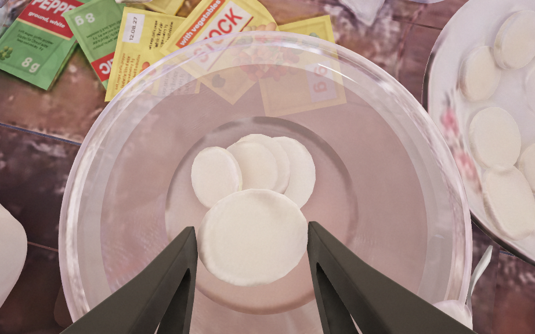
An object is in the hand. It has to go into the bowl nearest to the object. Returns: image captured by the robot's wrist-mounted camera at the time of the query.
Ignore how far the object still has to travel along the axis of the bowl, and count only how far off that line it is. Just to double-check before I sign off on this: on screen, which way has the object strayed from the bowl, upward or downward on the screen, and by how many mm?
Downward, 6.0 mm
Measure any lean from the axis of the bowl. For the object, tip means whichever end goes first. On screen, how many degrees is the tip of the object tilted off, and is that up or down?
11.2°, up
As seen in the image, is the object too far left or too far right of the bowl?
Too far left
